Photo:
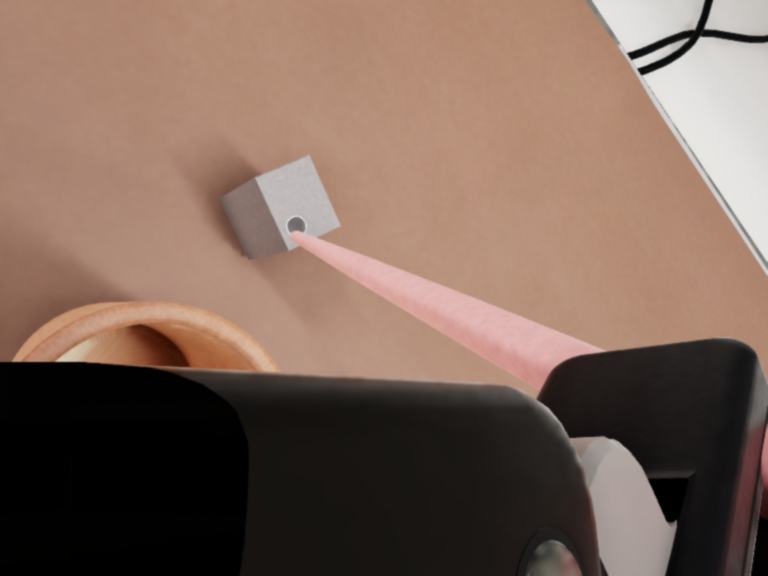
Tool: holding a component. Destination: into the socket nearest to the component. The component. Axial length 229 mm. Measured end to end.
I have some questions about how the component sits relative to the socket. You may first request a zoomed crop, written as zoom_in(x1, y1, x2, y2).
zoom_in(230, 170, 350, 290)
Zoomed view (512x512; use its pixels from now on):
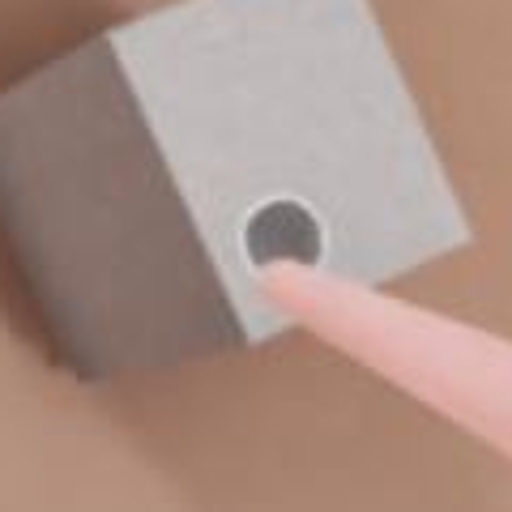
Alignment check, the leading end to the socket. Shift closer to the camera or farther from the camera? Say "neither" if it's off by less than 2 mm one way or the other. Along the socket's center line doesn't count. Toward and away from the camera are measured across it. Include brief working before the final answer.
Leading end at x=276, y=280, socket at x=284, y=241
Gap along the axis ≈ 17.2 mm
Pushed straight in, it lands at x=214, y=297
Its miss has a component of 82.9 px closer to the camera
Scale that way ≈ 10.68 px/mm
Offset = 82.9 / 10.68 = 7.8 mm
Answer: Farther
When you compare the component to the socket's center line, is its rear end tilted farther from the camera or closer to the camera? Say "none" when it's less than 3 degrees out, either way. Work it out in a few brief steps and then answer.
Leading end at x=276, y=280
50 mm back along its center line: x=427, y=355
If it were straight, that would be at x=505, y=216
The difference has a component of 107.4 px closer to the camera
At about 13.43 px/mm, that's 107.4 / 13.43 = 8.0 mm
Its rear end leans asin(8.0 / 50) = 9° that way, so its leading end points farther from the camera
Answer: Closer
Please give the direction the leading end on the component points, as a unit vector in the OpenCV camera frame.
[-0.32, -0.17, 0.93]
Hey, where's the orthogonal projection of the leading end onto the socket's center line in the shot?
x=348, y=221
